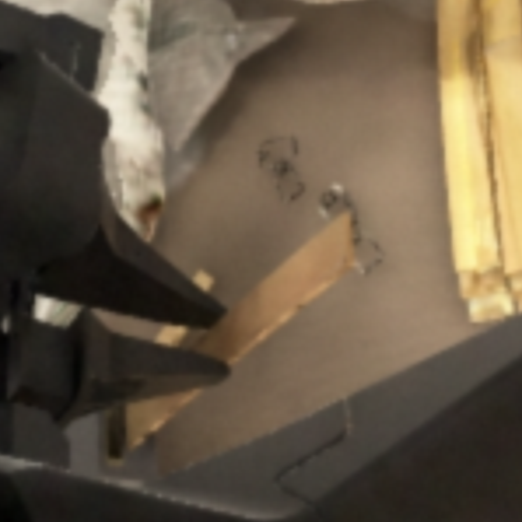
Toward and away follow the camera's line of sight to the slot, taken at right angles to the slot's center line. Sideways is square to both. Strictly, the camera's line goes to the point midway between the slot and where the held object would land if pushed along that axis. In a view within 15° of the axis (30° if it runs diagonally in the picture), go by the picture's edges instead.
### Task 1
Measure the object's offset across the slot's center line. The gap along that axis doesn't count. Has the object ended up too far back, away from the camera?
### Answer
Yes

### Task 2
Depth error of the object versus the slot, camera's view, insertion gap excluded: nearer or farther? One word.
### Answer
farther
